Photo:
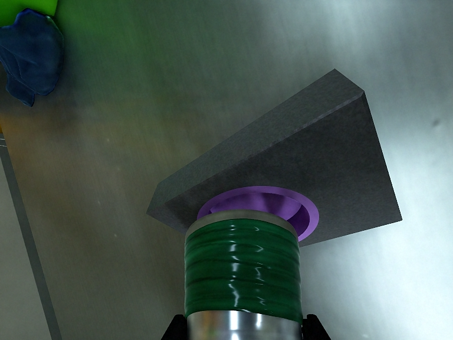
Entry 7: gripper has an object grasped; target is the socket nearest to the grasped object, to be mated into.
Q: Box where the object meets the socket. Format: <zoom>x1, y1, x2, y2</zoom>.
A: <zoom>110, 90, 360, 340</zoom>
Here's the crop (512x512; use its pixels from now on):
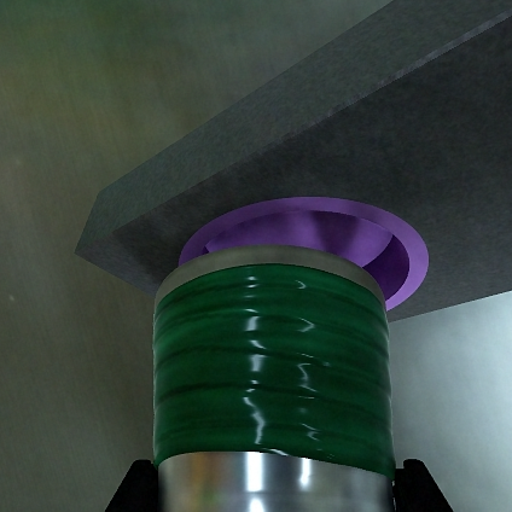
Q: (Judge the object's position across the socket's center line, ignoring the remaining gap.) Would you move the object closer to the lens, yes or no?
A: No
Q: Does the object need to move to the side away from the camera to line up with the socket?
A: Yes
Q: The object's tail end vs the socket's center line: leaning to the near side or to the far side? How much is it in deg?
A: Near side, 1 degree
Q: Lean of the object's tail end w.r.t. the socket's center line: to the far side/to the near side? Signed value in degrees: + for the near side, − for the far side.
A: 1
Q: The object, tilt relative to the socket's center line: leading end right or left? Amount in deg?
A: 0 degrees
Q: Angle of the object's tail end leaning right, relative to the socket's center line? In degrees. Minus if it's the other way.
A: 0
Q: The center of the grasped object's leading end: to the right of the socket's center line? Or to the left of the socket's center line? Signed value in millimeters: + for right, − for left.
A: -9
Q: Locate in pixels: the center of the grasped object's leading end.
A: [268, 309]
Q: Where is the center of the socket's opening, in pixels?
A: [299, 278]
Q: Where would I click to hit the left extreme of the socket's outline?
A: [196, 280]
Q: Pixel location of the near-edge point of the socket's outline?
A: [299, 210]
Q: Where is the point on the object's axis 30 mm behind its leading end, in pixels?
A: [271, 452]
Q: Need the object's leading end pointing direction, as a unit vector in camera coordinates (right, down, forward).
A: [0.04, -0.67, 0.74]
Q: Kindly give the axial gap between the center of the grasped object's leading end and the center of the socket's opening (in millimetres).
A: 12 mm
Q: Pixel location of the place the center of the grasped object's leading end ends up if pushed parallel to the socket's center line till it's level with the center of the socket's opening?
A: [267, 269]
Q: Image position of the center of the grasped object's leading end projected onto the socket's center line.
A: [303, 317]
